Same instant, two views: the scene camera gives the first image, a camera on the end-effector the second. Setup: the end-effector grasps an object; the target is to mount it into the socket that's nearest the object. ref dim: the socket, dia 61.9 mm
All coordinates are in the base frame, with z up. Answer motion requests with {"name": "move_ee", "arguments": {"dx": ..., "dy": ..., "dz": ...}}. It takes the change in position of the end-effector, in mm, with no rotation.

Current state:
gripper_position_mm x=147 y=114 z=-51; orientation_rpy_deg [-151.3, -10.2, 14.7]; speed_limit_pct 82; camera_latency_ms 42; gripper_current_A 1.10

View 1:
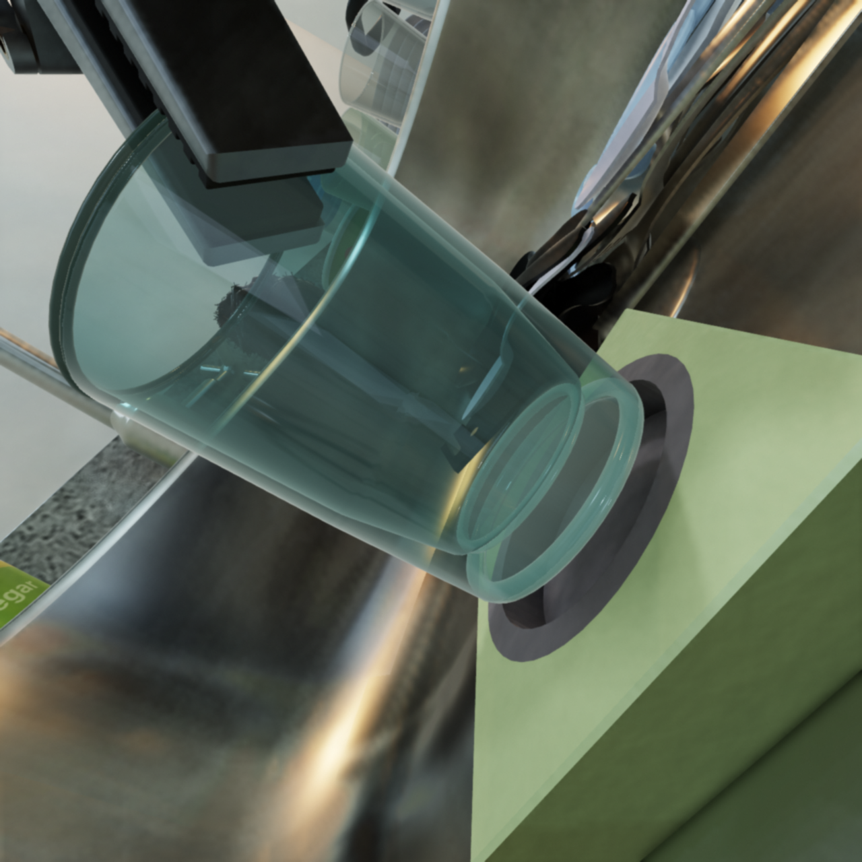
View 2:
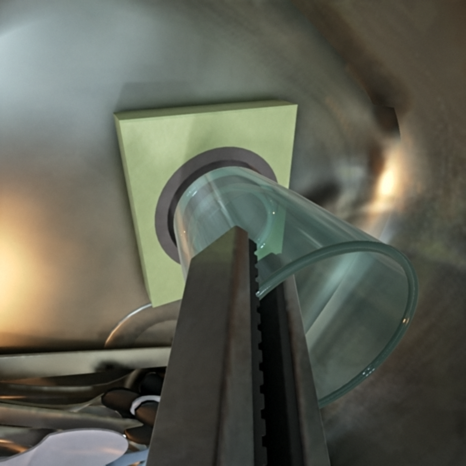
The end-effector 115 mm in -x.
{"name": "move_ee", "arguments": {"dx": -115, "dy": 0, "dz": 0}}

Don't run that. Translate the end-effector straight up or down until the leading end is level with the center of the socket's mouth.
{"name": "move_ee", "arguments": {"dx": 0, "dy": 0, "dz": -5}}
